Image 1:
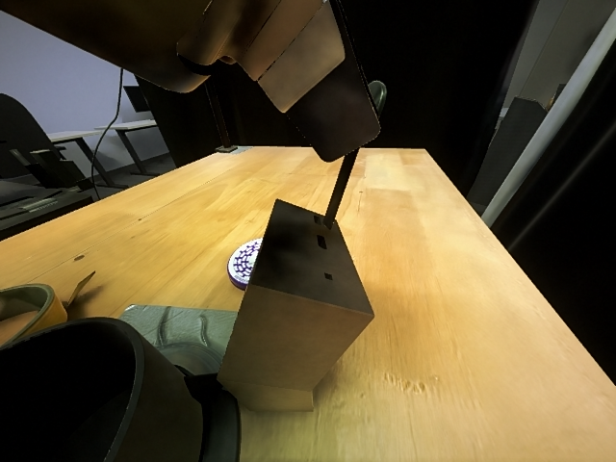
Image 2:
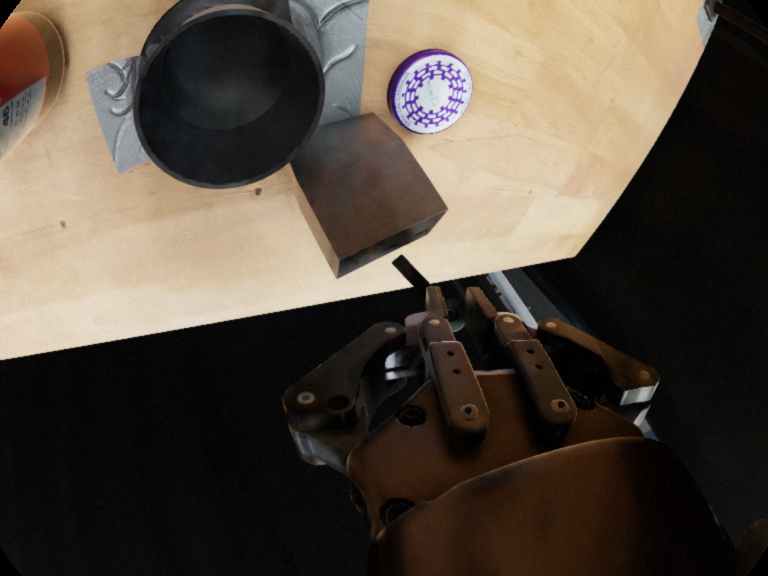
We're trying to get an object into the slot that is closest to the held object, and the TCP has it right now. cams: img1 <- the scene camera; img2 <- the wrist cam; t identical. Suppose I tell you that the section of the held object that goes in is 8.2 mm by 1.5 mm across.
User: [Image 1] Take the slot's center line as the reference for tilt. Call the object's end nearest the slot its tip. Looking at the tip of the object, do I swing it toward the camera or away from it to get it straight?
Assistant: Away

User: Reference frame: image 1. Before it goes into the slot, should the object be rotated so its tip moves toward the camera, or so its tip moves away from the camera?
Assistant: It should be rotated so its tip moves away from the camera.

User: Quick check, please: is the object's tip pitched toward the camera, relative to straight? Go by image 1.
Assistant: Yes

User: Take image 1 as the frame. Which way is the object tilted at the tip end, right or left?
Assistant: Right

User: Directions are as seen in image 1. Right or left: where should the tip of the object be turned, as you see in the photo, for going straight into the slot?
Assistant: left

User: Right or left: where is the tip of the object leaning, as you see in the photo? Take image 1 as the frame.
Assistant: right

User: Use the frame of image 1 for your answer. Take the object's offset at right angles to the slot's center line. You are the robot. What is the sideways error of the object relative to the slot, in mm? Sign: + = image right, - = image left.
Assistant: -1 mm

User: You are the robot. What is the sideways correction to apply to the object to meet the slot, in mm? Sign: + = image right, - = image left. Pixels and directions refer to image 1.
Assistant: +1 mm

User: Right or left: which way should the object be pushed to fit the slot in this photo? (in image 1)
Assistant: It should be pushed to the right.
